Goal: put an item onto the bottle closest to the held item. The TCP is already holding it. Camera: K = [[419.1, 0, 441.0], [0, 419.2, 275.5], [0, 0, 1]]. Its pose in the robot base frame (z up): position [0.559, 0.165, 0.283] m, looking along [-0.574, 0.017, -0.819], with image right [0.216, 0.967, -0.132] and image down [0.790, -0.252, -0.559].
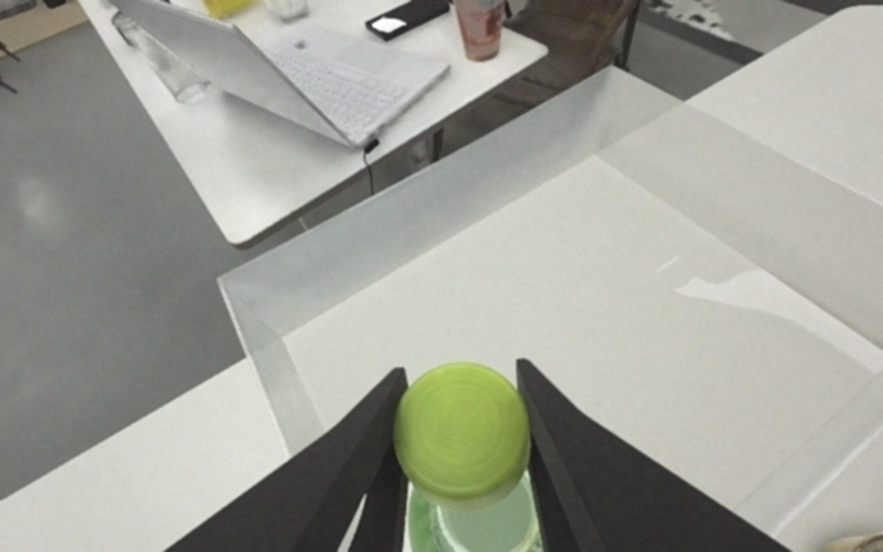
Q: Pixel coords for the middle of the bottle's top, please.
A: (486, 500)
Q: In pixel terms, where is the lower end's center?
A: (464, 439)
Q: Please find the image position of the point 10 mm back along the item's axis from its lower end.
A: (460, 424)
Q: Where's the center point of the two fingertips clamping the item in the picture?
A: (462, 381)
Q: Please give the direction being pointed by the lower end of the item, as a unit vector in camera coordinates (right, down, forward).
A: [0.13, 0.63, 0.76]
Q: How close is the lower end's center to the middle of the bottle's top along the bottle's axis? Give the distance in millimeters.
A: Hard to tell from nearly end-on: probably 21 to 35 mm. A side view would settle it.
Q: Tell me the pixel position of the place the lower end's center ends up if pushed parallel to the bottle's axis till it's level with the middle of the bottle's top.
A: (472, 462)
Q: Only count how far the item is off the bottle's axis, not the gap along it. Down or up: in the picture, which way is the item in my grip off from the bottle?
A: up
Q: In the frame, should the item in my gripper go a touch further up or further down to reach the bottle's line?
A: down
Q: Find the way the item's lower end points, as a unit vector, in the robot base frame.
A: [0.09, -0.02, -1.00]
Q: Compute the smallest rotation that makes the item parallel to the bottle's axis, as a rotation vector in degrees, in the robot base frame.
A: [1, 5, 0]
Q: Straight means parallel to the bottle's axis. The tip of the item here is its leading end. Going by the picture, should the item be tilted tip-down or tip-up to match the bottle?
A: tip-up
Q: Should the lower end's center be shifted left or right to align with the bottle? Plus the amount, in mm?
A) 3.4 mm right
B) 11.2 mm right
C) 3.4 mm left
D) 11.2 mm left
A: A
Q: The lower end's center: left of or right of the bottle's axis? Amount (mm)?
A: 3.4 mm left
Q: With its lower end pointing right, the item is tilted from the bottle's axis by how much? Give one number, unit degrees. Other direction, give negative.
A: 0
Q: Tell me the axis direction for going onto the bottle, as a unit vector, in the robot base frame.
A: [0.00, 0.00, -1.00]
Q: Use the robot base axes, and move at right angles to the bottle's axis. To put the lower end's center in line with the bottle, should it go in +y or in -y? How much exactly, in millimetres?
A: 1.2 mm +y
